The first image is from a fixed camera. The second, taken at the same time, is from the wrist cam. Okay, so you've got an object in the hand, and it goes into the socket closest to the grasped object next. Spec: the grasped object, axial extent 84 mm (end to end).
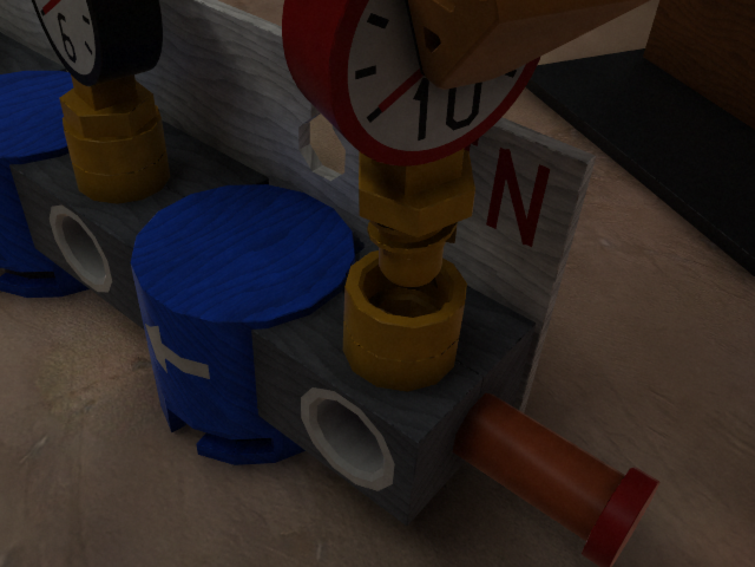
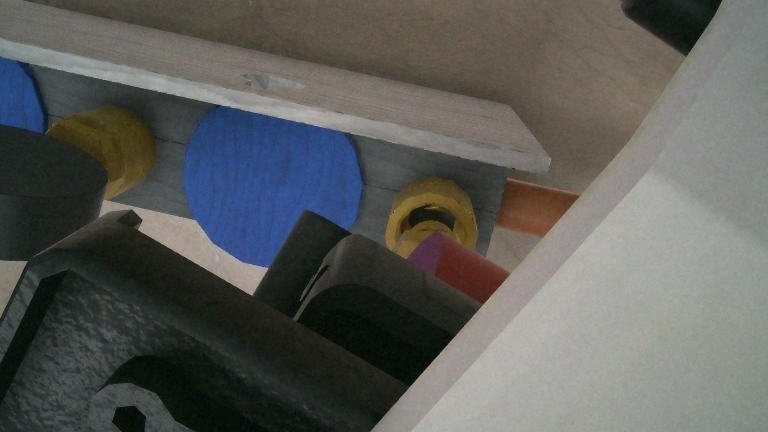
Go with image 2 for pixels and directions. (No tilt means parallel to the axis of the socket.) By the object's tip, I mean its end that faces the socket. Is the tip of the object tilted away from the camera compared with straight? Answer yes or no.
no
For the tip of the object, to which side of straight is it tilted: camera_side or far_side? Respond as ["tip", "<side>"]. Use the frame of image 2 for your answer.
["tip", "camera_side"]
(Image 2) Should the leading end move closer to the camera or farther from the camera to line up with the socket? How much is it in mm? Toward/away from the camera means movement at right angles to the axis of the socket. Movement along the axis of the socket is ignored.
Farther, 1 mm
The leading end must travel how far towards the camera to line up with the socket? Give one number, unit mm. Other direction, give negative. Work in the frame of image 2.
-1
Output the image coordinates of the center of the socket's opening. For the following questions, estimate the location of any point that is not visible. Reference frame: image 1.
(406, 283)
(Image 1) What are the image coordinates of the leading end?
(409, 268)
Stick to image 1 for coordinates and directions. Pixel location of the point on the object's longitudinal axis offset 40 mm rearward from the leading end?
(418, 124)
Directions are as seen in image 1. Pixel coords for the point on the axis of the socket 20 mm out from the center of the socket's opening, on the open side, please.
(413, 217)
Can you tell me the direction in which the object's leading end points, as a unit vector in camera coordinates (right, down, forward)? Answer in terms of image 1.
[-0.01, 0.71, 0.70]
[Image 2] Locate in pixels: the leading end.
(431, 240)
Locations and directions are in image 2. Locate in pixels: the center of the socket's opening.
(430, 237)
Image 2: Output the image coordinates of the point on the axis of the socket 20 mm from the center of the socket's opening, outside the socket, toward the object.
(429, 259)
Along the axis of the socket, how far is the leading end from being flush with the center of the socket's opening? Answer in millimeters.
5 mm
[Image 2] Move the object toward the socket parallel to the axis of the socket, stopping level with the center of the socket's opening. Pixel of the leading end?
(431, 235)
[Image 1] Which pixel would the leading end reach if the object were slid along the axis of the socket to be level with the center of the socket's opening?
(408, 283)
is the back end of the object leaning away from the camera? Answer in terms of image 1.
no
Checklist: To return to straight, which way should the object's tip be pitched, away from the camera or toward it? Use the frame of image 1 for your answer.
The tip should be pitched 3.7° toward the camera.
